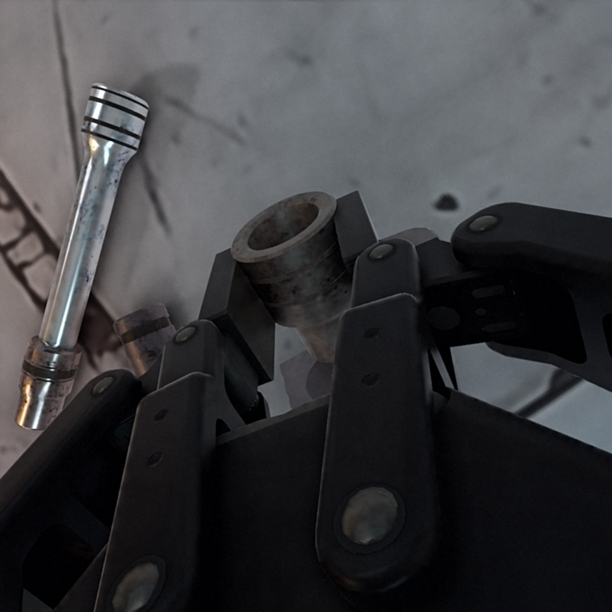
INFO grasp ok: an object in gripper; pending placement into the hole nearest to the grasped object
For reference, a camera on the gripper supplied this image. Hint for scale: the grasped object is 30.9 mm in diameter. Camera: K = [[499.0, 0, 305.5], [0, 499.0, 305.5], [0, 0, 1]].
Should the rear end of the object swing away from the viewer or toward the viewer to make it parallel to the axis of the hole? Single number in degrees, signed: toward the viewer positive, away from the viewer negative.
-5

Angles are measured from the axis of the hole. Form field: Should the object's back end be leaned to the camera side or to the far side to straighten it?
The back end should be leaned 5° to the far side.

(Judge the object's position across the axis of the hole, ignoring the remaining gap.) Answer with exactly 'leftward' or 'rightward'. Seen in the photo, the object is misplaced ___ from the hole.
rightward

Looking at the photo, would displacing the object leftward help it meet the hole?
Yes

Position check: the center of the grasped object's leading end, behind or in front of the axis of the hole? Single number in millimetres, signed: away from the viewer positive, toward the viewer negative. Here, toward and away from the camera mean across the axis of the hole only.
0

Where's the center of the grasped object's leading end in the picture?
[342, 336]

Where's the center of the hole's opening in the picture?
[350, 368]

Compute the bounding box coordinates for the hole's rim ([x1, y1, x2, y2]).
[306, 334, 397, 406]

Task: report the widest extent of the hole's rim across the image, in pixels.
100 px

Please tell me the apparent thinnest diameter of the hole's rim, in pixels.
60 px

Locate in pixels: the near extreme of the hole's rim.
[366, 396]

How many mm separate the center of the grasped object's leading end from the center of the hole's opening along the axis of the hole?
12 mm

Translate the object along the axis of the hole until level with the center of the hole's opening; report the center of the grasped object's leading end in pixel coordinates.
[358, 363]

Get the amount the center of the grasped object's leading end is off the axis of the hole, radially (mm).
3 mm
